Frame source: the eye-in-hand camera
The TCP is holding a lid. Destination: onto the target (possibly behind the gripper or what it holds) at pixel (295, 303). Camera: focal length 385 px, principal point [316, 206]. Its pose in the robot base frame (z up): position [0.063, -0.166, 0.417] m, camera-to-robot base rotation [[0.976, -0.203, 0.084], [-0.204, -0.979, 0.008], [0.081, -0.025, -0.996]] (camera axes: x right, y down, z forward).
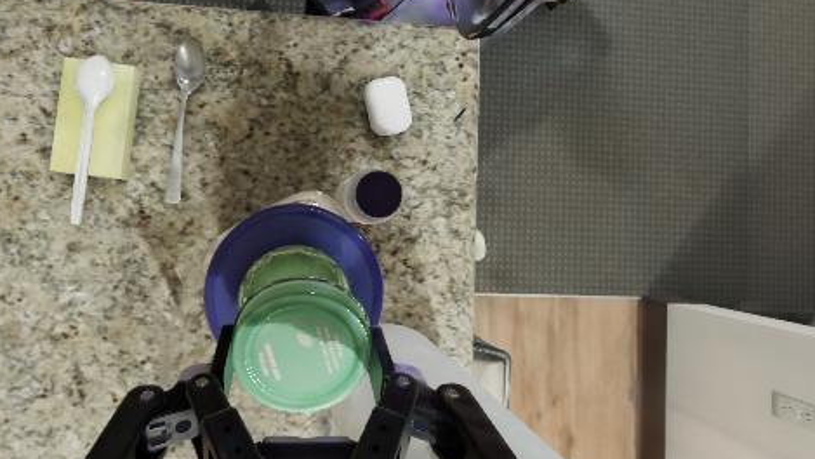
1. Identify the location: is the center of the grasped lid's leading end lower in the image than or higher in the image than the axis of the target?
Lower

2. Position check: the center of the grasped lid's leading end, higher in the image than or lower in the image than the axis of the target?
Lower

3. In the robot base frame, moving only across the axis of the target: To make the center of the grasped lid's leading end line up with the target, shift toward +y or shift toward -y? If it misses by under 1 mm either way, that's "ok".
+y

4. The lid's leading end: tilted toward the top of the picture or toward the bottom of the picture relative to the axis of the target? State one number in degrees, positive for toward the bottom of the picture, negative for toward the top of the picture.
-18

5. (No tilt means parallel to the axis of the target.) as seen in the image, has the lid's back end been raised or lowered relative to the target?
it's been lowered.

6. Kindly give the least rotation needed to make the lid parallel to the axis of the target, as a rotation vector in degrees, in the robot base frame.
[-17, 5, 0]

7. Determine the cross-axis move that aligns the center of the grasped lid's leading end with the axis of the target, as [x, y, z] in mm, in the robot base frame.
[-0.4, 12.4, 0.0]

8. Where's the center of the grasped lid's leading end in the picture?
[301, 337]

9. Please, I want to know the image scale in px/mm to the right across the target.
1.7

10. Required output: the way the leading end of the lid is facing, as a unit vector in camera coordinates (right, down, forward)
[-0.05, -0.28, 0.96]

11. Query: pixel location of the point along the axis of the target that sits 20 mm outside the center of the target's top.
[296, 312]

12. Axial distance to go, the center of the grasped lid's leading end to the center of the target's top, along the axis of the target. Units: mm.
Hard to tell when looking along the axis: about 19 to 43 mm. A look from the side would settle it.

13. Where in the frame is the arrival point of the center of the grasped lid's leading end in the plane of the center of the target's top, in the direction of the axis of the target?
[299, 324]

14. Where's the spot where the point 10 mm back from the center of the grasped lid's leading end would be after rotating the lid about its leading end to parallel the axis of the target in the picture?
[302, 344]
